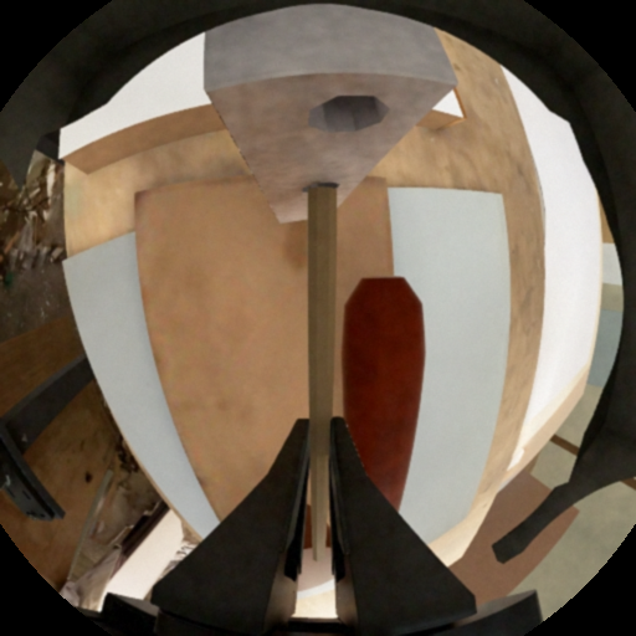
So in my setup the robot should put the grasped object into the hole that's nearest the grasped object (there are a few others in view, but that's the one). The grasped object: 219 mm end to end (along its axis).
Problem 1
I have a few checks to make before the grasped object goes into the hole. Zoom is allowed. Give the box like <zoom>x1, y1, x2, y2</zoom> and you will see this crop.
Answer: <zoom>280, 130, 410, 260</zoom>
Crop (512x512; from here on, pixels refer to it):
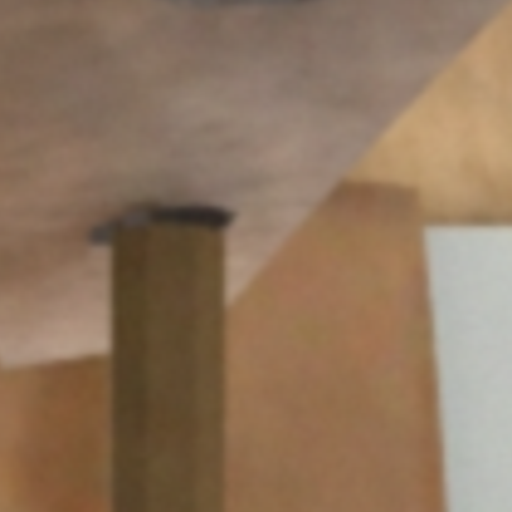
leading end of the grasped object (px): (167, 235)
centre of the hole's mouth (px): (161, 227)
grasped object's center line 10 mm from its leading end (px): (166, 362)
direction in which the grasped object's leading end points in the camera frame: [0.00, -0.96, -0.28]
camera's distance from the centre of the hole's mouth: 8.9 cm
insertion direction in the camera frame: [-0.15, -0.96, -0.25]
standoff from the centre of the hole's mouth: 2.5 mm
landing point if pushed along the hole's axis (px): (162, 205)
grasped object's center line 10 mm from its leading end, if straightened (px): (186, 361)
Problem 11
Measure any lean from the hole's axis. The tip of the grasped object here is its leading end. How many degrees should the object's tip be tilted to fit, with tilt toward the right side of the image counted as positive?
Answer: -9°
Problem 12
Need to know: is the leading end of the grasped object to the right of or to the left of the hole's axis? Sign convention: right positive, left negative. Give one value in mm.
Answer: 0.3
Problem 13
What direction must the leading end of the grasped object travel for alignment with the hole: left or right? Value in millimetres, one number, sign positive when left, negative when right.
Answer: 0.3
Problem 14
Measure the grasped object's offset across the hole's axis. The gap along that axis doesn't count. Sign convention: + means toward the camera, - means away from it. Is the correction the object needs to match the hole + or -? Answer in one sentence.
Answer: The correction is -.
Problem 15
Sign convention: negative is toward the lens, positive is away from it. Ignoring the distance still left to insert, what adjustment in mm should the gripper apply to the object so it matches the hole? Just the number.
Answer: 7.1
